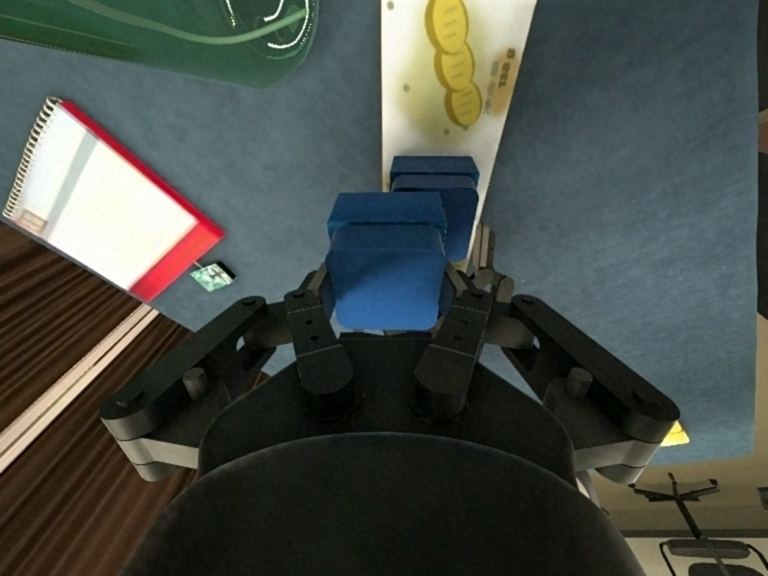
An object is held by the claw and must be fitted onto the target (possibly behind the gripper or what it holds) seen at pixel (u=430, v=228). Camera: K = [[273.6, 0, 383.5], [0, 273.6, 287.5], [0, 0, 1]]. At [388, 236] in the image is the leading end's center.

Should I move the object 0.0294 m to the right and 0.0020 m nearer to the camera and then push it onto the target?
Not yet. Swing the object's rear end 3.7° to the left, pivoting on its leading end. Then make that move, and push it straight on.
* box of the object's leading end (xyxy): [337, 191, 439, 272]
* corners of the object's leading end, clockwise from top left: [337, 192], [439, 191], [430, 272], [348, 272]
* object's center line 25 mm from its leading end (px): [387, 257]
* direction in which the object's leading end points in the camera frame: [0.04, -0.67, 0.74]
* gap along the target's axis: 0.0108 m
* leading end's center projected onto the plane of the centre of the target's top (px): [390, 228]
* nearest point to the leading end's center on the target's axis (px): [431, 236]
